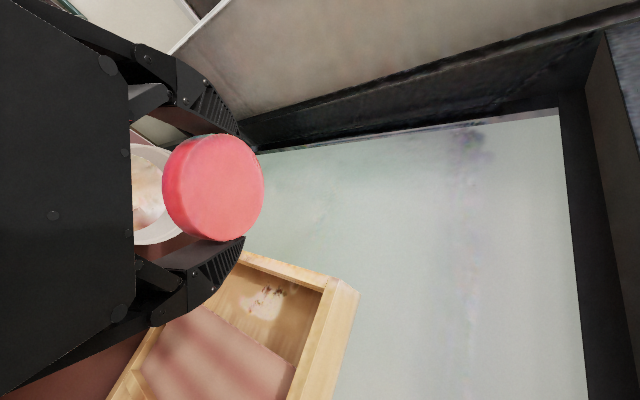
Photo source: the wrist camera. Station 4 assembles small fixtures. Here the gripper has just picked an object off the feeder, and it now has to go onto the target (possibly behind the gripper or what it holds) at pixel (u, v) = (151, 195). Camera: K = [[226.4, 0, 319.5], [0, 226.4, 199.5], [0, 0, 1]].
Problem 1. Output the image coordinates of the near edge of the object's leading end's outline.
(161, 184)
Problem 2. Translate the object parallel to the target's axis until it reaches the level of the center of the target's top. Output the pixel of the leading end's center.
(201, 187)
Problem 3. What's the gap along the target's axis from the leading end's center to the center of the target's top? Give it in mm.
20.5 mm
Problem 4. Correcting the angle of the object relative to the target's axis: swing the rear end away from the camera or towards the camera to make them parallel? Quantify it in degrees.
towards, 13.5°
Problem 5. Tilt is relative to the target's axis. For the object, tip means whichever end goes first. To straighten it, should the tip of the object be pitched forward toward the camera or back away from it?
The tip should be pitched back away from the camera.
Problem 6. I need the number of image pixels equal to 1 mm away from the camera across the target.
1.8
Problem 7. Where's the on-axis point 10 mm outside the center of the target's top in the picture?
(156, 195)
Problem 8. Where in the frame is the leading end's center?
(214, 187)
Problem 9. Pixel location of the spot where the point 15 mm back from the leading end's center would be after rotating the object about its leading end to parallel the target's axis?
(226, 188)
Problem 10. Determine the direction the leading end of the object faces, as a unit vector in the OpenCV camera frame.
[-0.91, -0.02, 0.41]
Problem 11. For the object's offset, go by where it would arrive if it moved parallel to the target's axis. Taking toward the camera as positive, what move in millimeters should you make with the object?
31.6 mm
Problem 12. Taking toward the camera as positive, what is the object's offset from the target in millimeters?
-31.6 mm
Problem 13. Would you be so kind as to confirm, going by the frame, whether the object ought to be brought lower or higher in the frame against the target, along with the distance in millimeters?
Lower, 6.5 mm
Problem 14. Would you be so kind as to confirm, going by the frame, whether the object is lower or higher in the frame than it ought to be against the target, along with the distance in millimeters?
Higher, 6.5 mm
